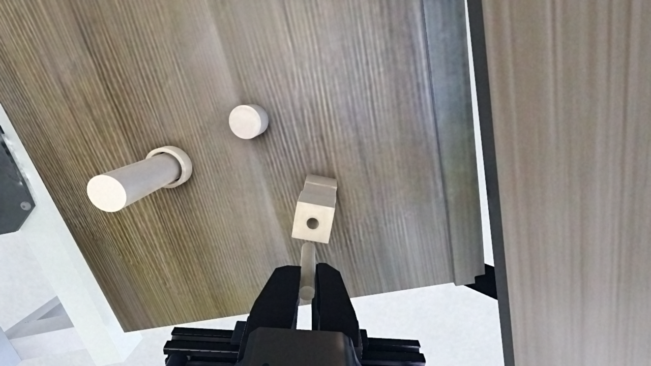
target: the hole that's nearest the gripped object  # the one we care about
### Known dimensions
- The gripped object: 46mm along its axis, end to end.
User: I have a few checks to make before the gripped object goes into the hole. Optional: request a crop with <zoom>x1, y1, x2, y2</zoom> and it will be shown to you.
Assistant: <zoom>260, 180, 360, 280</zoom>
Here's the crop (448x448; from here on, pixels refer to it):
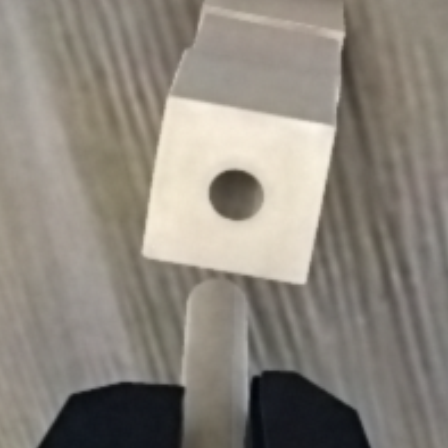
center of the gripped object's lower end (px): (216, 303)
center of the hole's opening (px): (236, 195)
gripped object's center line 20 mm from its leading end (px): (214, 378)
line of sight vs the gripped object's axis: 28°
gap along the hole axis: 33 mm
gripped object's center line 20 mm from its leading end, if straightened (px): (203, 381)
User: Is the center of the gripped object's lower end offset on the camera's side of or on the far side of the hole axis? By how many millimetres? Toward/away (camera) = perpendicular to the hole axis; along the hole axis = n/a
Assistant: 2 mm to the far side
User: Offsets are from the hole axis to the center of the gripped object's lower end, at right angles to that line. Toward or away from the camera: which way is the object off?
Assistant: Away from the camera
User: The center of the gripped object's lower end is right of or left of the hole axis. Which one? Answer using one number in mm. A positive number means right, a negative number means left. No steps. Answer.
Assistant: 0
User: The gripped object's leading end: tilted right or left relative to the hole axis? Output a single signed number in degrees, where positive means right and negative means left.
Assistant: -4
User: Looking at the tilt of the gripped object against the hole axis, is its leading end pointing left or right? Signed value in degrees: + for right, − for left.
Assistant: -4
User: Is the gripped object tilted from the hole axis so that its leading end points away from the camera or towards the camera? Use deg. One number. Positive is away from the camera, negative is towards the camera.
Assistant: 2
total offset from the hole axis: 2 mm
